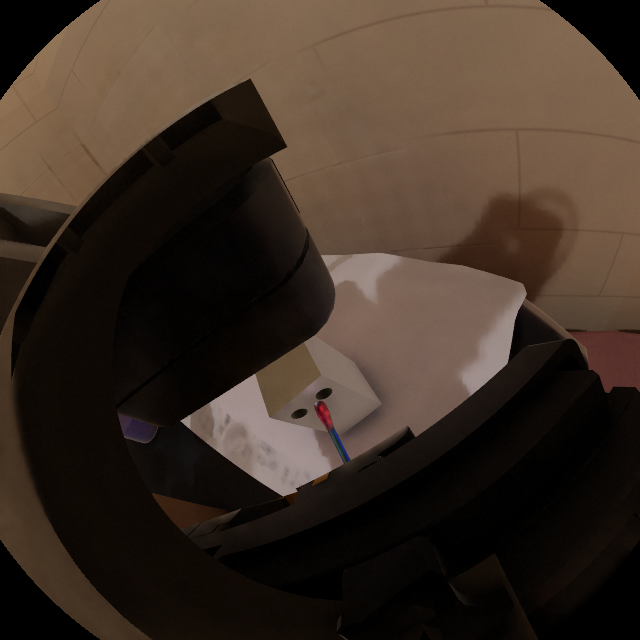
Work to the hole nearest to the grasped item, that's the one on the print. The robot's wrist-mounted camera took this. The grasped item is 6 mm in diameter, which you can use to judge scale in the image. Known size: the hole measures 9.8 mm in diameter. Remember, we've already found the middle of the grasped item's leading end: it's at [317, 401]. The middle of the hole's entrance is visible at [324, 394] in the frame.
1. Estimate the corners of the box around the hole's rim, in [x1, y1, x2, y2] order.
[315, 388, 332, 399]

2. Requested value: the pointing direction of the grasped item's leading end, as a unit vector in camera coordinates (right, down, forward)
[-0.37, -0.58, 0.72]

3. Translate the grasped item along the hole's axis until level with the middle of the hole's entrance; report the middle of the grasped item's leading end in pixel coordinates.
[314, 395]

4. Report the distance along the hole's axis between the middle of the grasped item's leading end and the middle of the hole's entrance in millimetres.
4 mm

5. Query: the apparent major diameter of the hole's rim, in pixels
18

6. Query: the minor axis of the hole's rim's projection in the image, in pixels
9

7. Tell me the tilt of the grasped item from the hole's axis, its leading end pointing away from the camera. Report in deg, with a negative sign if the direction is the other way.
+1

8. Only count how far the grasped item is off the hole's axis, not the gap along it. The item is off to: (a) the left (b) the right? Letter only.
a

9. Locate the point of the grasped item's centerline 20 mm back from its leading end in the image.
[333, 434]

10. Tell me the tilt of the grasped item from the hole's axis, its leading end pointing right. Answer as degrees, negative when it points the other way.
+1

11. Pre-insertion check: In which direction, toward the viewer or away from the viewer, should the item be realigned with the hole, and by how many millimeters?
Away from the viewer, 3 mm

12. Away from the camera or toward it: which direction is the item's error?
Toward the camera.

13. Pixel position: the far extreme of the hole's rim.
[326, 398]
